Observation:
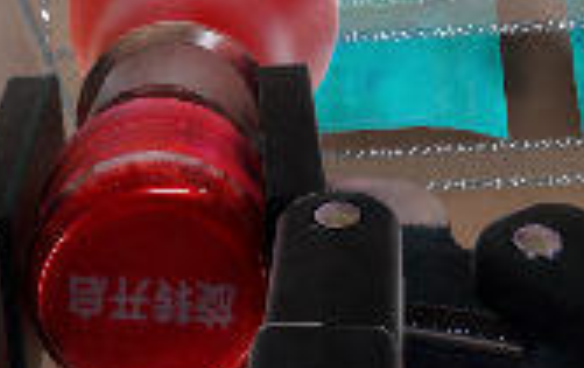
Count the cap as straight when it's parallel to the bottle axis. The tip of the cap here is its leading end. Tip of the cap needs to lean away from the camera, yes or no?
Yes
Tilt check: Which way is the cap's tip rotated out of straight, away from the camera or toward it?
The tip is rotated 3.6° toward the camera.
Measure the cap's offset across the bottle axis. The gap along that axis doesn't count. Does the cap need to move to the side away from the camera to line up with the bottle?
No
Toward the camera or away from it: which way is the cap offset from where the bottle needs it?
Away
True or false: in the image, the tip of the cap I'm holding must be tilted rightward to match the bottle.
True
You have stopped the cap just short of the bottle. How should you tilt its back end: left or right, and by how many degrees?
Left, 5.2°
